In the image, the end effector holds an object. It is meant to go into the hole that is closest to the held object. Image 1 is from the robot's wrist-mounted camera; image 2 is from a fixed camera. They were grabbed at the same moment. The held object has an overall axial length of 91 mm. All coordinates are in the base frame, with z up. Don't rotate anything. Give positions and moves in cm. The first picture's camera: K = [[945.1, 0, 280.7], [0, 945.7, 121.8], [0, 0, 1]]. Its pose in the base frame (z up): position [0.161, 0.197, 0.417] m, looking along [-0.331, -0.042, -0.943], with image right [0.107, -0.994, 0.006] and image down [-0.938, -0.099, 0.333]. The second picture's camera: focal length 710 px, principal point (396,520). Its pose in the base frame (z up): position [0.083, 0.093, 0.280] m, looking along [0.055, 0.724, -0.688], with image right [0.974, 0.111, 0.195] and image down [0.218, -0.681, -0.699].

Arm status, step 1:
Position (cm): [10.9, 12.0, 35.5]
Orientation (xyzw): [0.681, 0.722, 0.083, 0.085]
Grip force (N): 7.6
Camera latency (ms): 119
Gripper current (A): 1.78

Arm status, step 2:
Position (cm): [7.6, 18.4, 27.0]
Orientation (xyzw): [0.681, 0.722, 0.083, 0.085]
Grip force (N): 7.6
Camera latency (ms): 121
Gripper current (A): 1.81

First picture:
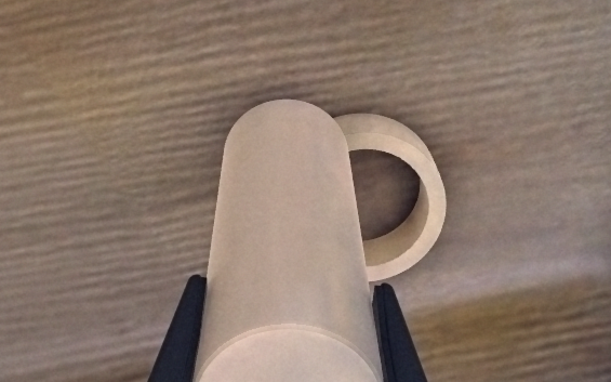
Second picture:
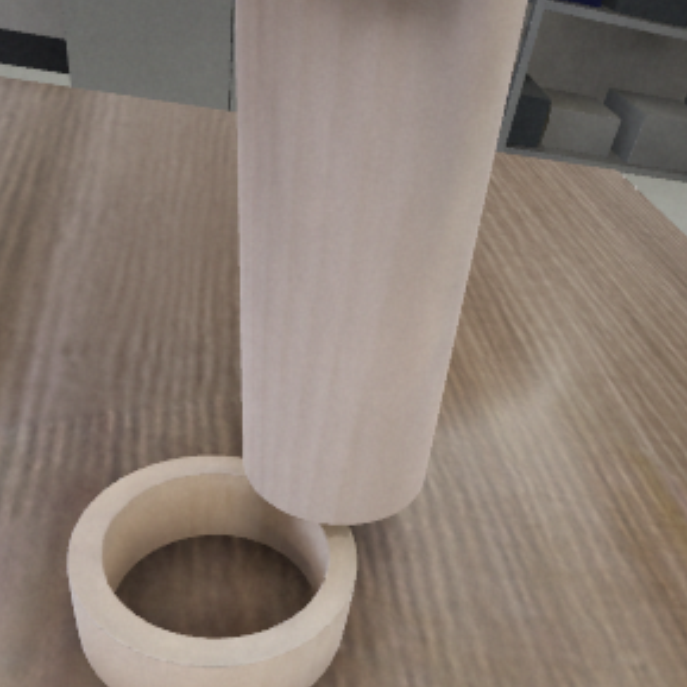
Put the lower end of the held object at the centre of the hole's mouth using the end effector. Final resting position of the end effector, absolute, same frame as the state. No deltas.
[6.3, 16.3, 26.7]
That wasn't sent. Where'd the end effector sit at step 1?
[10.9, 12.0, 35.5]
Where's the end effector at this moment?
[7.6, 18.4, 27.0]
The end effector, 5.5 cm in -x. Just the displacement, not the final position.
[-5.5, 0.0, 0.0]
